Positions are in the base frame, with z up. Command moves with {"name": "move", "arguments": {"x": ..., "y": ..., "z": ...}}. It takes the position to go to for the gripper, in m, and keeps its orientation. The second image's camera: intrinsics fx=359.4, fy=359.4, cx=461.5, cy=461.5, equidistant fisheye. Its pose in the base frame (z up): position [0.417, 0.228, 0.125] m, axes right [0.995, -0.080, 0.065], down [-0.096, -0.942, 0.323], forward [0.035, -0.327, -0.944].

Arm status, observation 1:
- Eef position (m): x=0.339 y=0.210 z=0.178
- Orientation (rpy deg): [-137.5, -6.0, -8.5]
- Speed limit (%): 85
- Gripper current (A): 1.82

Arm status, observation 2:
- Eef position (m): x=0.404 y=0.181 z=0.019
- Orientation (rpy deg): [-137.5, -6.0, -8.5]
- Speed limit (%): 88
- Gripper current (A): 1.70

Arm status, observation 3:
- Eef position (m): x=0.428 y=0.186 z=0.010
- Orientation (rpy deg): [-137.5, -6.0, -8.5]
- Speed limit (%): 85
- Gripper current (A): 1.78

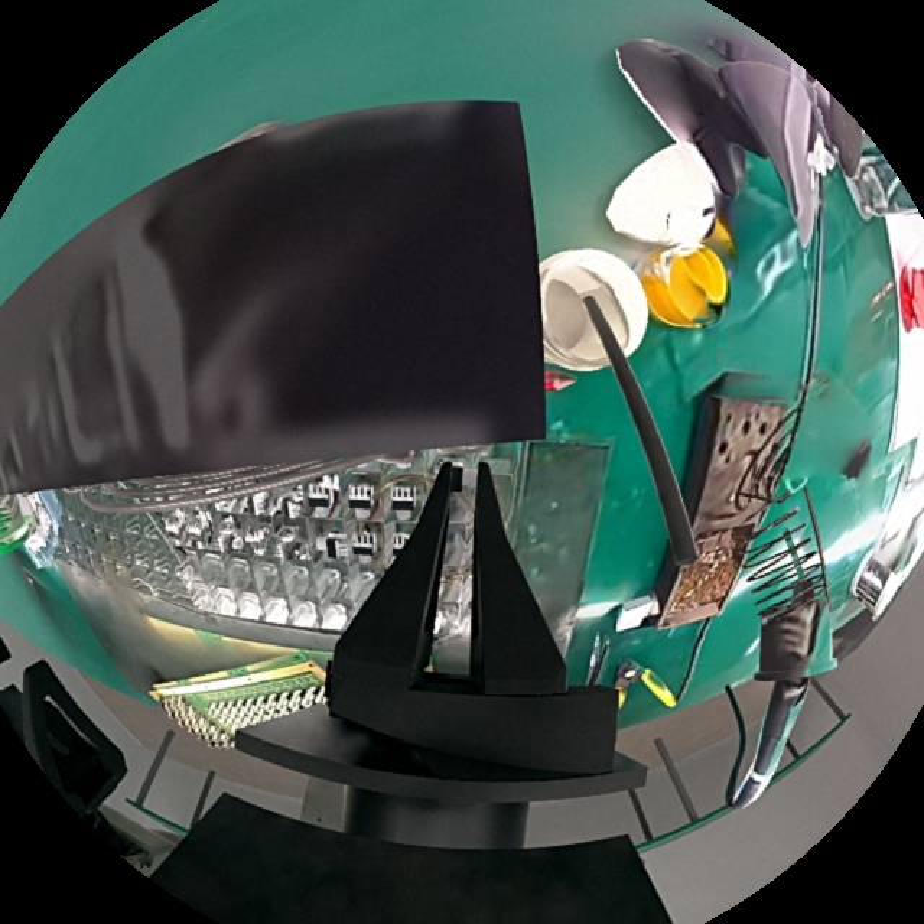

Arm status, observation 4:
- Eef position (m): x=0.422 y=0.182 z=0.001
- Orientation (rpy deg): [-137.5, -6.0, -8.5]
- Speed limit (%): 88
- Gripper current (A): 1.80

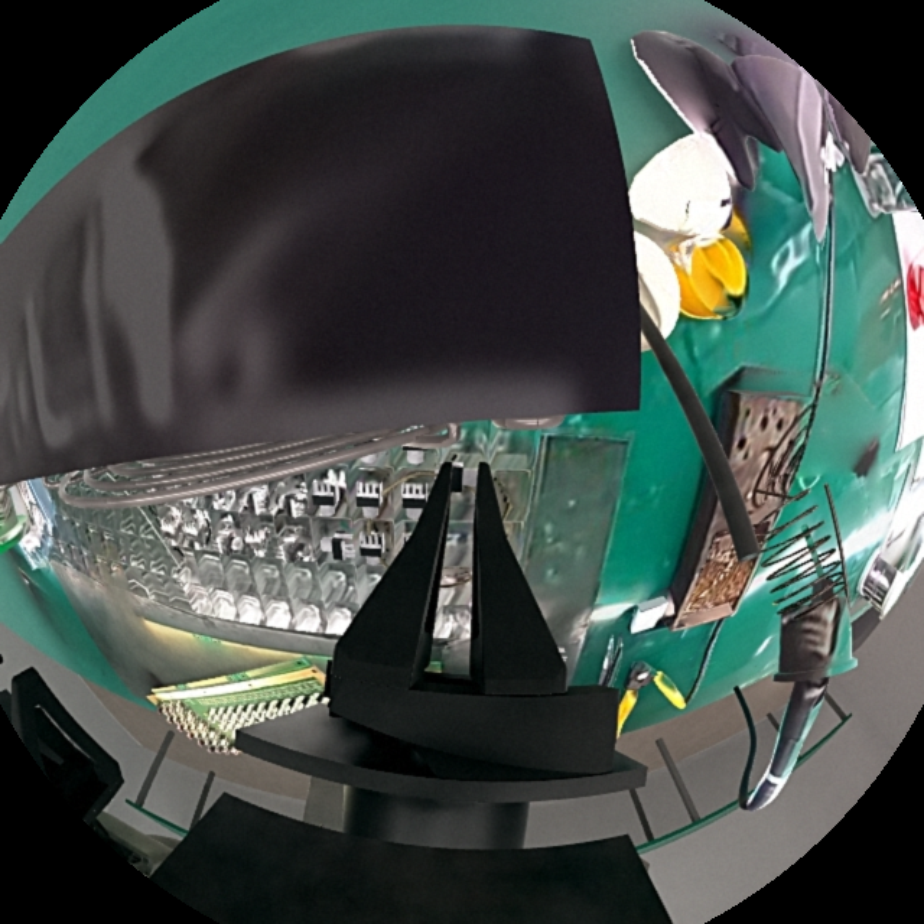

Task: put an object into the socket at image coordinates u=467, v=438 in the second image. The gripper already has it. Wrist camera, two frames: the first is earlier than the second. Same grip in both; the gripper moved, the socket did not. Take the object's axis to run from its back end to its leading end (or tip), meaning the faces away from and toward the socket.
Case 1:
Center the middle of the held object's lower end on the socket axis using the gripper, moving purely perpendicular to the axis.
{"name": "move", "arguments": {"x": 0.428, "y": 0.195, "z": 0.001}}
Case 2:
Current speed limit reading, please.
88%
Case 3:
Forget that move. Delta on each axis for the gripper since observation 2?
x=0.018 y=0.001 z=-0.018
